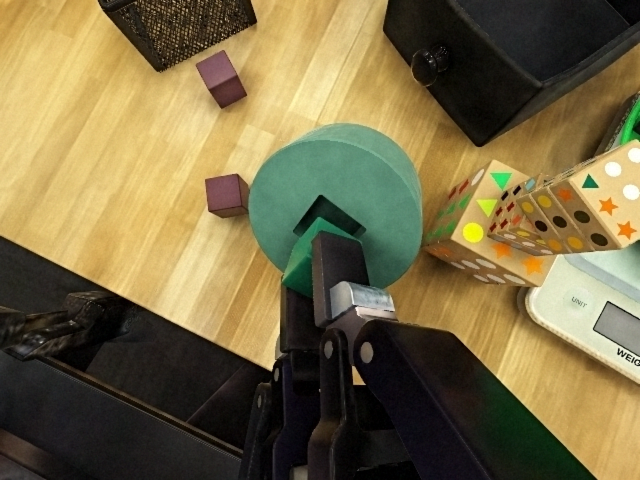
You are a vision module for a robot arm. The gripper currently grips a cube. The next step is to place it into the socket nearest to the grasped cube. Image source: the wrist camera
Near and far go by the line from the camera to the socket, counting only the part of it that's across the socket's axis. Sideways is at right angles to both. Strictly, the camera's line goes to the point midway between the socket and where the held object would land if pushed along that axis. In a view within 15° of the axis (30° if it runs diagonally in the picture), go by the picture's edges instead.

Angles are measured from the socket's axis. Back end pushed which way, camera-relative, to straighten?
Toward the camera.

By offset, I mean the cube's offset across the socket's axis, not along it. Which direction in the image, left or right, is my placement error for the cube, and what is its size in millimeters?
Right, 3 mm

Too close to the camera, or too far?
Too far.

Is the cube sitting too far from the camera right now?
Yes

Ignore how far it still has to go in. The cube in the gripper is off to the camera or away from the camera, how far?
Away from the camera, 2 mm.

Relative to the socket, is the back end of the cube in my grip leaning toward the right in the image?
Yes

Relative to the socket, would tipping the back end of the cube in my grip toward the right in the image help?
No

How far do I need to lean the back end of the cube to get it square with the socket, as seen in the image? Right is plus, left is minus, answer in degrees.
-10°
